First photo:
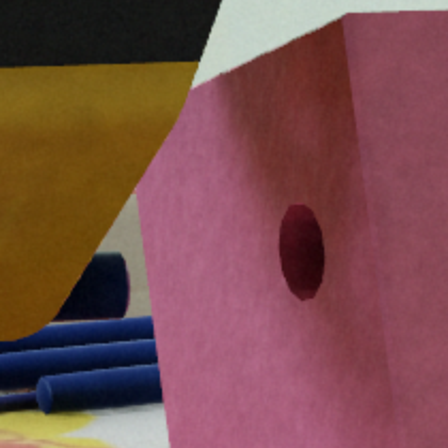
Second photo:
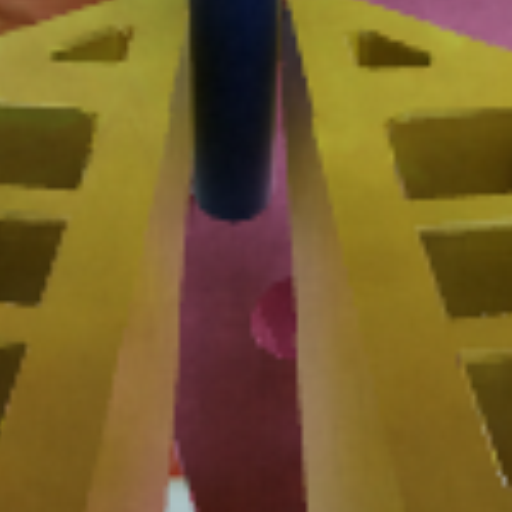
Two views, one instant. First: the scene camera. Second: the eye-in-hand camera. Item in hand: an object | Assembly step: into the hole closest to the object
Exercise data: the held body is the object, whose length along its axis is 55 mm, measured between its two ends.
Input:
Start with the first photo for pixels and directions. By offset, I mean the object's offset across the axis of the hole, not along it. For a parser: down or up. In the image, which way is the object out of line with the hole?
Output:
down

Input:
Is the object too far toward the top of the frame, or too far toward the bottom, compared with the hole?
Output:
Too far toward the bottom

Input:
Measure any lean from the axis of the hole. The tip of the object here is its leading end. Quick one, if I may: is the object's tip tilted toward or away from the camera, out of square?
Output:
Toward

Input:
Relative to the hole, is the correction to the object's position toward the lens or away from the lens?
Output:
Away from the lens

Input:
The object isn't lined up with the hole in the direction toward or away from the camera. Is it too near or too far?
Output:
Too near

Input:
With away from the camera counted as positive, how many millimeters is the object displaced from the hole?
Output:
-2.3 mm
